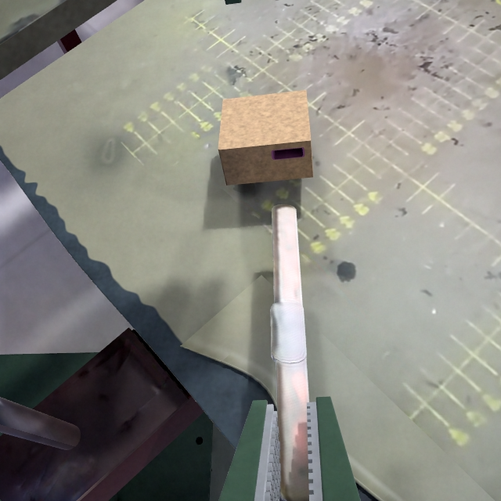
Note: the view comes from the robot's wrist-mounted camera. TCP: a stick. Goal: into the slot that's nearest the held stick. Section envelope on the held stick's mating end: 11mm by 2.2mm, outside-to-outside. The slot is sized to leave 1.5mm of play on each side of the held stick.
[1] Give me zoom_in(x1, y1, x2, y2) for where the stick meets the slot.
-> zoom_in(210, 120, 380, 290)
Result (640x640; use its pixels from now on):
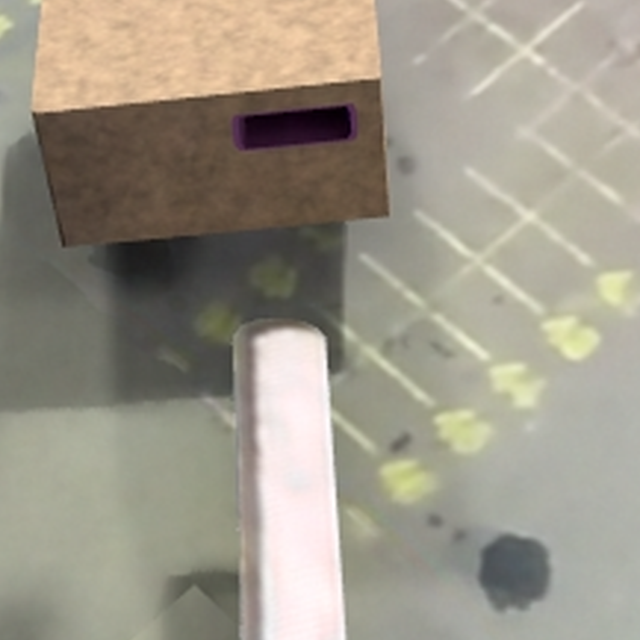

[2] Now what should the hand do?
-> Swing the stick's back end 3 degrees toward the viewer, pivoting on its leading end. Turn it 10 degrees anticlockwise, as seen from its back end. Shift the stick 3.0 mm to the right and 9.6 mm toward the viewer. Then push it straight in.

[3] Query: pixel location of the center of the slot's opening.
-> (294, 127)

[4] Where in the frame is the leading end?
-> (278, 323)

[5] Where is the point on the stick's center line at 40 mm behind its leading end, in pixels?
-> (291, 591)

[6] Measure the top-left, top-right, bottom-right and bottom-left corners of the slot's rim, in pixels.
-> (237, 117), (349, 105), (352, 138), (241, 149)

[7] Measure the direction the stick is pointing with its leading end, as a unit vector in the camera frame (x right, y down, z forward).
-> [0.01, -0.77, 0.63]

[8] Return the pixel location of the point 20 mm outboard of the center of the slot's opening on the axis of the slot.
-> (299, 233)

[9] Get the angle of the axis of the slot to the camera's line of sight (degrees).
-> 38 degrees

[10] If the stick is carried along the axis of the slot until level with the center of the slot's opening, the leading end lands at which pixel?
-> (273, 189)
